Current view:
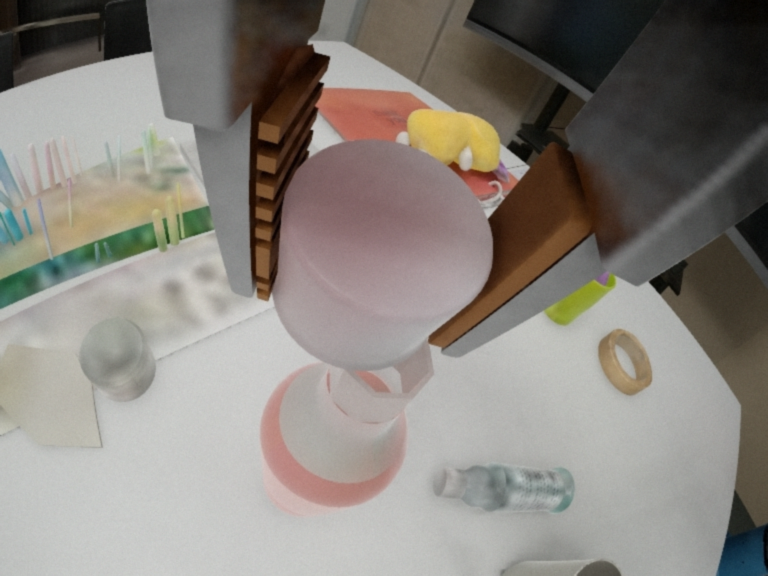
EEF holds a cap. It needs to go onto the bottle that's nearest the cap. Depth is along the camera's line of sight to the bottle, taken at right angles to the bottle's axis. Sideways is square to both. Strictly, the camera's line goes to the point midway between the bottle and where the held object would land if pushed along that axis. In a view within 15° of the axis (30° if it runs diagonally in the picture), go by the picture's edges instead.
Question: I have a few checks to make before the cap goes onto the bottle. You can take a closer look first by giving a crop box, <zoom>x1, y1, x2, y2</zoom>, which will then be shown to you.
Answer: <zoom>150, 150, 500, 500</zoom>
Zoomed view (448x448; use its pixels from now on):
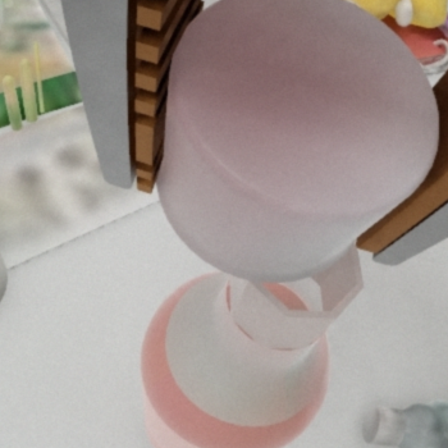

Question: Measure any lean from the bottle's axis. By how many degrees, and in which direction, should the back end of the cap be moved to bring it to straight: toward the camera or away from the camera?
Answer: 12°, away from the camera

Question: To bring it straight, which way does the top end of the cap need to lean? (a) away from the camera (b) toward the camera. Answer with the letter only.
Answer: a

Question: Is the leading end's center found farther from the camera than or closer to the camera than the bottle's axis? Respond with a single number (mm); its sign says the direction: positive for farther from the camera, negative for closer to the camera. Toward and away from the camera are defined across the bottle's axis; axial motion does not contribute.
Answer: -6.3

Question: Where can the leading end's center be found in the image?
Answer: (267, 173)

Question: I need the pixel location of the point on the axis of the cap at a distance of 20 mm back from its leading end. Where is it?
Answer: (310, 92)

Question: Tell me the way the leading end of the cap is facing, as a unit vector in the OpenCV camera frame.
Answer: [-0.28, 0.42, 0.86]

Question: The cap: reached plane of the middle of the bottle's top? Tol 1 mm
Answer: no

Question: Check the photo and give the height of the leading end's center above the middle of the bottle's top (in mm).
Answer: 24.5 mm

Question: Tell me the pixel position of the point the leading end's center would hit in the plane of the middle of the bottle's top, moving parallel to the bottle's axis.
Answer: (234, 254)

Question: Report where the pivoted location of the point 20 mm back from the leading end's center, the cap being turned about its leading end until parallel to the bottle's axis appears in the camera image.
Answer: (313, 64)
